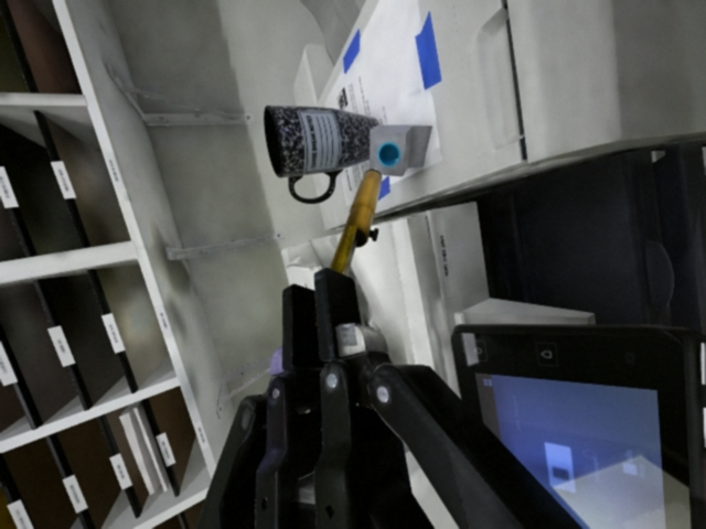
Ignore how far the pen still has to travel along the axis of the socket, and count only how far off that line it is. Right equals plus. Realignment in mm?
7.3 mm
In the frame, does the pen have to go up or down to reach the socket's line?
It has to go up in the frame.
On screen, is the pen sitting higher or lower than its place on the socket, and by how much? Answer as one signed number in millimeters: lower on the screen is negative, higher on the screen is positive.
-9.2 mm
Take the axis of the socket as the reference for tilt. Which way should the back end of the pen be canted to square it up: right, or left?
It should be canted left.
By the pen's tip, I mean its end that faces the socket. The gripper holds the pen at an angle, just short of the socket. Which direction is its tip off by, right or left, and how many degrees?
Left, 11 degrees
